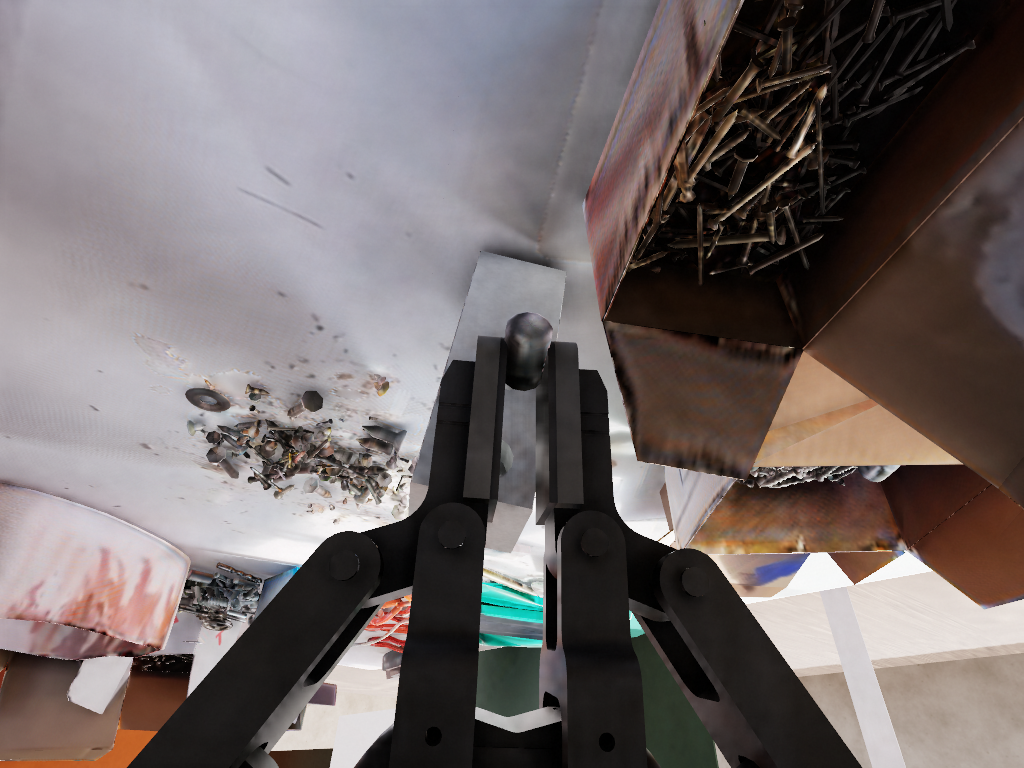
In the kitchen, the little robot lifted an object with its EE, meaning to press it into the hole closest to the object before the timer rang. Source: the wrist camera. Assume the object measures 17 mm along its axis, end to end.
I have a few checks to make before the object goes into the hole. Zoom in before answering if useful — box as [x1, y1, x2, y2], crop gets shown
[390, 290, 620, 520]
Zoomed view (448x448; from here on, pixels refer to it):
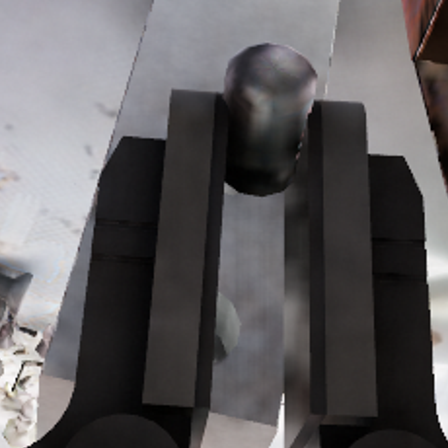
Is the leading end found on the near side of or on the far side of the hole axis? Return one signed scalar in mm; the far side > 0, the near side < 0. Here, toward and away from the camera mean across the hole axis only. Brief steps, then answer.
Leading end at (257, 162), hole at (194, 323)
Gap along the axis ≈ 25.1 mm
Pushed straight in, it lands at (223, 268)
Its miss has a component of 61.5 px to the far side
Scale that way ≈ 6.24 px/mm
Offset = 61.5 / 6.24 = 9.9 mm
So: 9.9
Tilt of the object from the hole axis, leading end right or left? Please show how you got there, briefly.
Leading end at (257, 162)
10 mm back along its center line: (265, 110)
If it were straight, that would be at (273, 110)
The difference has a component of 7.4 px left
At about 8.74 px/mm, that's 7.4 / 8.74 = 0.8 mm
Its rear end leans asin(0.8 / 10) = 5° that way, so its leading end points right
So: right
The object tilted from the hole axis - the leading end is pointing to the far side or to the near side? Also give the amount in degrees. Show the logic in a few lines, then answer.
If it were straight, the object would be seen about 39° from end-on
It's seen about 37° from end-on
Its rear end leans 39 - 37 = 2° to the near side, so its leading end points to the far side
So: 2° to the far side
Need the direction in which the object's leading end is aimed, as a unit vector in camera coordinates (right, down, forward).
[-0.08, 0.58, 0.81]
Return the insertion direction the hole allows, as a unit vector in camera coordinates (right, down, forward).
[-0.17, 0.58, 0.80]
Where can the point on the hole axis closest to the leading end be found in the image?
(225, 221)
